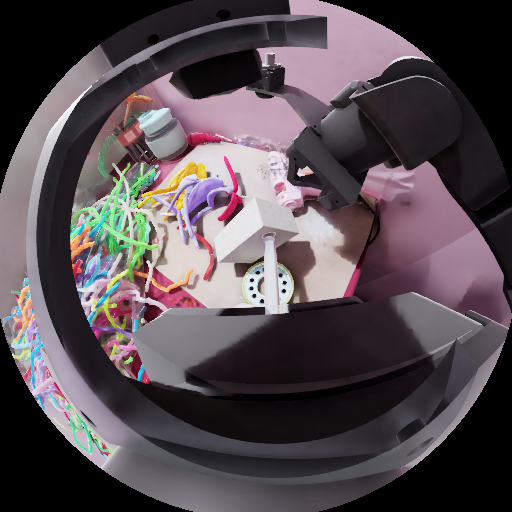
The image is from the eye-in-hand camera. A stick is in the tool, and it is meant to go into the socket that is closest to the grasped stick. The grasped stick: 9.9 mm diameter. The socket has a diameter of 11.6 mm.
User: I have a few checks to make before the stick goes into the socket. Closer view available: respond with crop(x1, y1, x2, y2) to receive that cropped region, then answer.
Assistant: crop(230, 200, 330, 300)
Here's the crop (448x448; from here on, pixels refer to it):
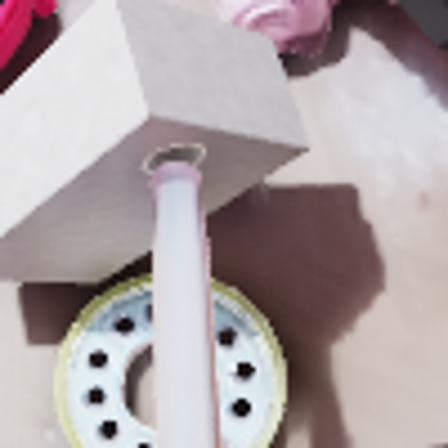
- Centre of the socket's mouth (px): [174, 159]
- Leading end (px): [176, 180]
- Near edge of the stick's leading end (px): [172, 161]
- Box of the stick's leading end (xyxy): [151, 161, 201, 199]
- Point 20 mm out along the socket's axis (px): [201, 253]
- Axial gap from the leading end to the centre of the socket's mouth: 3 mm
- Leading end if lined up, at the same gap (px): [177, 172]
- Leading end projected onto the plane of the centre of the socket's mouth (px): [173, 168]
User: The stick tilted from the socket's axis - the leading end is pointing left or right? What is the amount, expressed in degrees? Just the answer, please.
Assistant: 8.1 degrees right
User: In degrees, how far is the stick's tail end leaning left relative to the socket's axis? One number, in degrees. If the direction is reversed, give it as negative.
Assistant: 8.1
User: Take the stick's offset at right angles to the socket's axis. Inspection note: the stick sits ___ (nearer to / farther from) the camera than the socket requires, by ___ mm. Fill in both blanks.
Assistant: Farther from, 4 mm
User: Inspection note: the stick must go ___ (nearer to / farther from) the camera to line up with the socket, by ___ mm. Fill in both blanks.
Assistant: Nearer to, 4 mm
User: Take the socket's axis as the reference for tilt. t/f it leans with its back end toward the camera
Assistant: true
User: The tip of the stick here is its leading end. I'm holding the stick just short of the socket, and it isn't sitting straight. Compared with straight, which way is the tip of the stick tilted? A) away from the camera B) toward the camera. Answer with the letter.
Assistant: A
